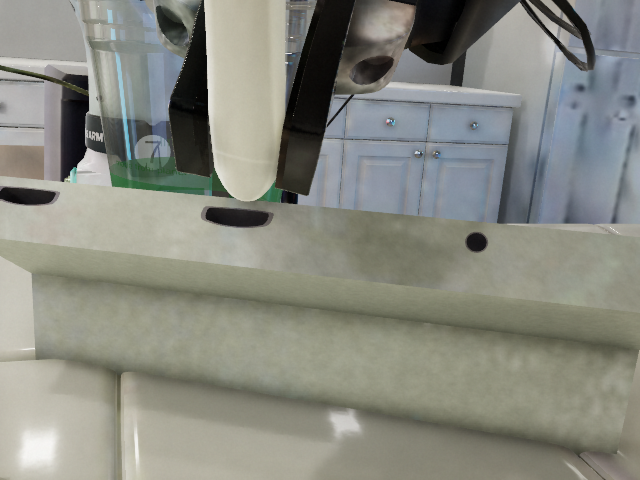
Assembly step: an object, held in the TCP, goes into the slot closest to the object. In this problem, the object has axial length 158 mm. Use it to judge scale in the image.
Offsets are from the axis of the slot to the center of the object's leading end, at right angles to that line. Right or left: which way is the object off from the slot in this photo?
It's off to the right.

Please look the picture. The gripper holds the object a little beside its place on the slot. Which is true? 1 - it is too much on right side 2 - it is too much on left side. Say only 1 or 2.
1

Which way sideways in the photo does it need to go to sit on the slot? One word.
left

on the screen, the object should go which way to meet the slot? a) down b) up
a

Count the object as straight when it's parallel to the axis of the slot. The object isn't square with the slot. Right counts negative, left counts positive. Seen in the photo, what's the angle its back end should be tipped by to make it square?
14°

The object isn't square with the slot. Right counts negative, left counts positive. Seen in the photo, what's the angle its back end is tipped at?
-14°

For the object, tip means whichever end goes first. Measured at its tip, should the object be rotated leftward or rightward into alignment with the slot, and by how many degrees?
Rightward, 14°
